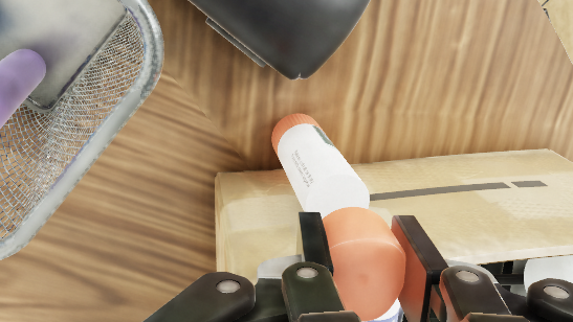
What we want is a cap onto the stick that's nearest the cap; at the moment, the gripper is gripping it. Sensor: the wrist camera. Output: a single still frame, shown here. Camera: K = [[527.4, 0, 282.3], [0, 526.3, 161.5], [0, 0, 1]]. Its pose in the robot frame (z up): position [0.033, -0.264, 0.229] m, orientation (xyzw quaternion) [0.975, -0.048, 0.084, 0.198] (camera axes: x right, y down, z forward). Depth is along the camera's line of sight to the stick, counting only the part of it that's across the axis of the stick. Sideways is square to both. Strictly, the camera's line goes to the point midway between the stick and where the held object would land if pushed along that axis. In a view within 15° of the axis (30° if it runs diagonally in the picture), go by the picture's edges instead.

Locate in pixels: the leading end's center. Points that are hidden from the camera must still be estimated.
(351,246)

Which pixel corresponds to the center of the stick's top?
(337,204)

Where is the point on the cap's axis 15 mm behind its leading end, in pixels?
(358,265)

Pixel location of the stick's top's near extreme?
(322,178)

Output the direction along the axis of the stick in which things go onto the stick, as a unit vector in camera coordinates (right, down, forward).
[-0.18, -0.38, 0.91]

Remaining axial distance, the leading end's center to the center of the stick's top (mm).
33.5 mm

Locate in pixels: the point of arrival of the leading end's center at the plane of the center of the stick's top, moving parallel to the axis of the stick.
(325,201)

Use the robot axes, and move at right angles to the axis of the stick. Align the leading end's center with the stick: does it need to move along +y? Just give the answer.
no

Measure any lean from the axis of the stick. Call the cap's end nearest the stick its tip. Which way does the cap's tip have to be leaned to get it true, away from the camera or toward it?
Toward

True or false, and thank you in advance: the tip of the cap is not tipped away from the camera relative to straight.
False

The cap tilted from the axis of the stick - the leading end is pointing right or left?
right

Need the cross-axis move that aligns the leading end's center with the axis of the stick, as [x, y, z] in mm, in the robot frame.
[4.8, -2.1, 0.0]

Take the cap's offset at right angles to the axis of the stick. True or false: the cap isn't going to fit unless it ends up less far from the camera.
False

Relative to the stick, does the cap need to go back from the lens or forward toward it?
Back from the lens, 4.0 mm.

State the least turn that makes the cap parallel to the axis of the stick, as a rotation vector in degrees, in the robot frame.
[10, 10, 0]
